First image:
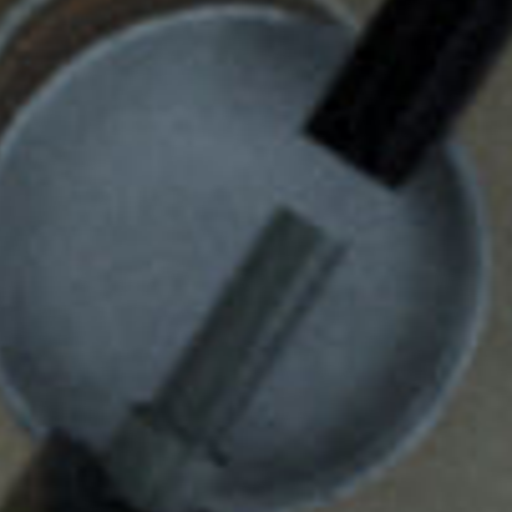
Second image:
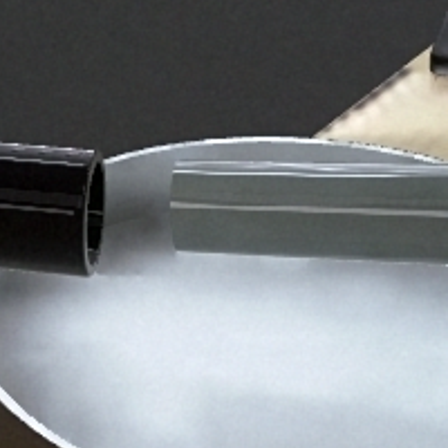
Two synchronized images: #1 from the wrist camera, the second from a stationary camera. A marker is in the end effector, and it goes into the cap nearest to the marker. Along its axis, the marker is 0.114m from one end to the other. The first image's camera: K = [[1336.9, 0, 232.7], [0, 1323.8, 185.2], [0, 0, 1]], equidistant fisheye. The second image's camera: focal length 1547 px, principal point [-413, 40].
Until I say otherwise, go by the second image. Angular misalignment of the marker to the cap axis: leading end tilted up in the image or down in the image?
down
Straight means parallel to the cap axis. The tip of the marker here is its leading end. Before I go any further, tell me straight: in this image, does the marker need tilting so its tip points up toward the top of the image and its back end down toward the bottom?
Yes
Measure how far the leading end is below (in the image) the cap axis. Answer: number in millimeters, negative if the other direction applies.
-1.5
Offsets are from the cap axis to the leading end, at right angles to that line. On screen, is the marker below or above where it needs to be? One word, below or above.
above
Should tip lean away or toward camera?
toward
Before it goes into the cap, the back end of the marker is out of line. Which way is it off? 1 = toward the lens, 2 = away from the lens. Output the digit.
1
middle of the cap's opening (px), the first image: [348, 163]
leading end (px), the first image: [314, 226]
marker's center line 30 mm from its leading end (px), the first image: [163, 458]
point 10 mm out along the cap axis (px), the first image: [298, 240]
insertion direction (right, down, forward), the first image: [0.53, -0.84, -0.05]
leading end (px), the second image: [178, 205]
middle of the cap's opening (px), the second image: [95, 213]
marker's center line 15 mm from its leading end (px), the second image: [350, 211]
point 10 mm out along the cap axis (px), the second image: [203, 223]
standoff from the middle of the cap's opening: 7.7 mm
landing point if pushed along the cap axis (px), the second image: [95, 198]
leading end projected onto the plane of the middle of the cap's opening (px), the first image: [352, 166]
